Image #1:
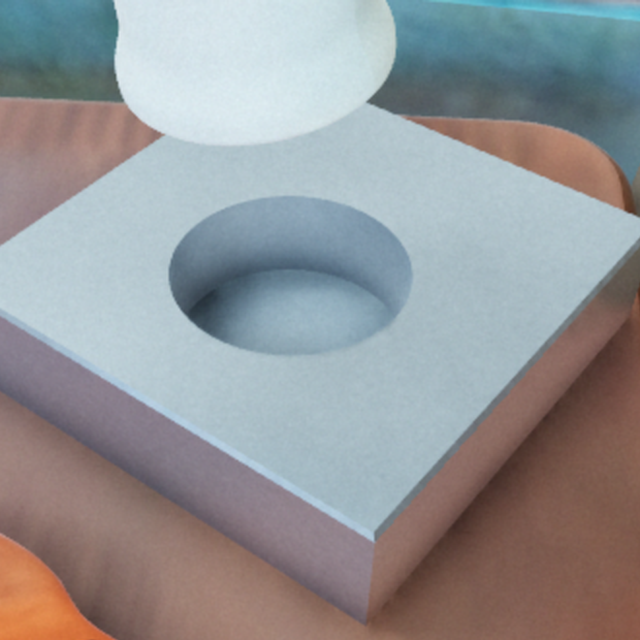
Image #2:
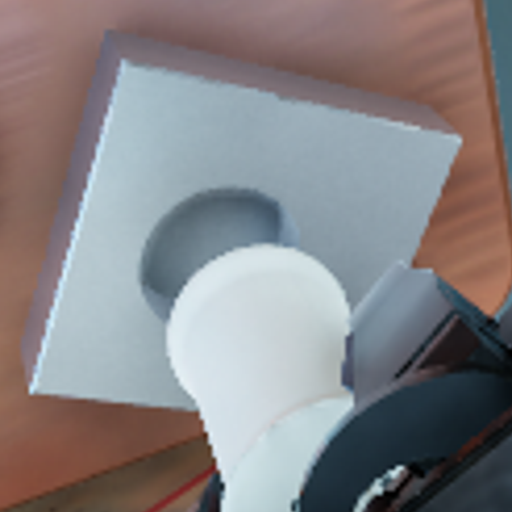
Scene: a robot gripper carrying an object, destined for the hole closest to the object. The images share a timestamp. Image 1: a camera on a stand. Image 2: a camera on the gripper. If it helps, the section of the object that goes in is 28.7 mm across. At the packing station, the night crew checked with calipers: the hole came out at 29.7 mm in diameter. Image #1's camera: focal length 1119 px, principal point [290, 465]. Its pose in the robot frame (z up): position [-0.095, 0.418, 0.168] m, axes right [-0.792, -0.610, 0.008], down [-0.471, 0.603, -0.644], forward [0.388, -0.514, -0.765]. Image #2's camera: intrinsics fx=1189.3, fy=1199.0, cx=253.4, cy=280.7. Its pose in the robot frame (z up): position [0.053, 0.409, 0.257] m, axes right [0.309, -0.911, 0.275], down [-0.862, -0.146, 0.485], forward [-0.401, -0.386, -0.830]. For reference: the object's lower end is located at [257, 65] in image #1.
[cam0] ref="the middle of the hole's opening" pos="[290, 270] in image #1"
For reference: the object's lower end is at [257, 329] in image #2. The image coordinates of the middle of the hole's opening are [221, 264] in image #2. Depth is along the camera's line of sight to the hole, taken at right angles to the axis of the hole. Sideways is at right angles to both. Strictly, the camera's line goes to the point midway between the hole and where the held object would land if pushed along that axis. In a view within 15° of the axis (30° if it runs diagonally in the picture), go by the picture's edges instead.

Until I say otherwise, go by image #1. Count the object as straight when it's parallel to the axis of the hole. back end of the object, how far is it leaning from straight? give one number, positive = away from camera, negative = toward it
-2°
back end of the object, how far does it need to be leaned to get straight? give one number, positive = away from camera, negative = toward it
+2°
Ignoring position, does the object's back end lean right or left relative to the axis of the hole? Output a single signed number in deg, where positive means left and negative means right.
7
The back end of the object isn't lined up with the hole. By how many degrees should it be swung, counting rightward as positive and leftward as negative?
+7°
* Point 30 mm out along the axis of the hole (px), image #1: [292, 40]
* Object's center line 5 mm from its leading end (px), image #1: [250, 20]
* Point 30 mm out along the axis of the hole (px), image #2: [270, 355]
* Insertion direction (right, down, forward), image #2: [-0.27, -0.48, 0.83]
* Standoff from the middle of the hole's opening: 27 mm
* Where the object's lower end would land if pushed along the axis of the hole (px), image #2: [214, 247]
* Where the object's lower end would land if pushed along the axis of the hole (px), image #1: [260, 270]
